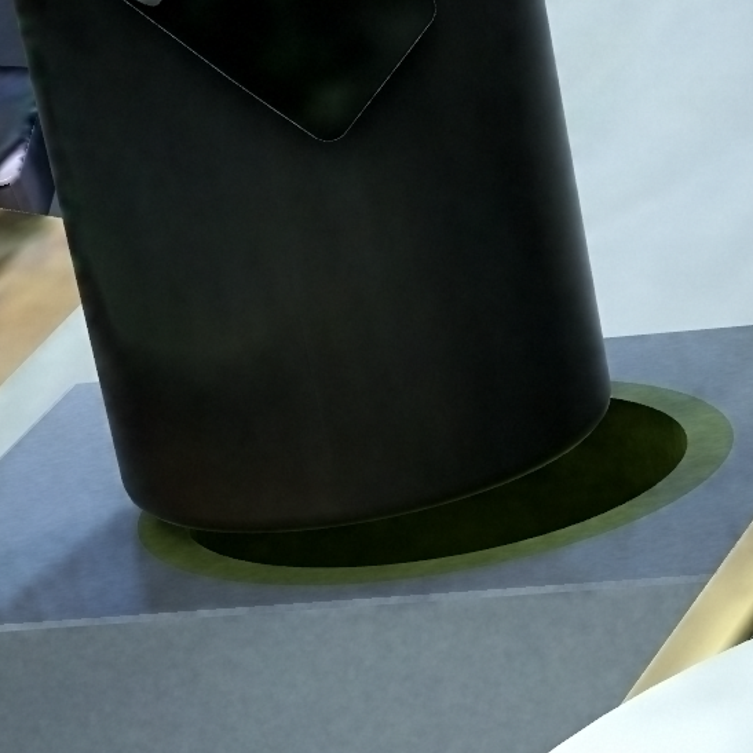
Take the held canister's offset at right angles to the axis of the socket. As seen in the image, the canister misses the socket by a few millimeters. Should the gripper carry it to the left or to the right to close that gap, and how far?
To the right, 8 mm
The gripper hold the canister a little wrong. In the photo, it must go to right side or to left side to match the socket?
Right side
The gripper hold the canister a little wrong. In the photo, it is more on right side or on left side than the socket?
Left side
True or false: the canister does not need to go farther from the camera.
True
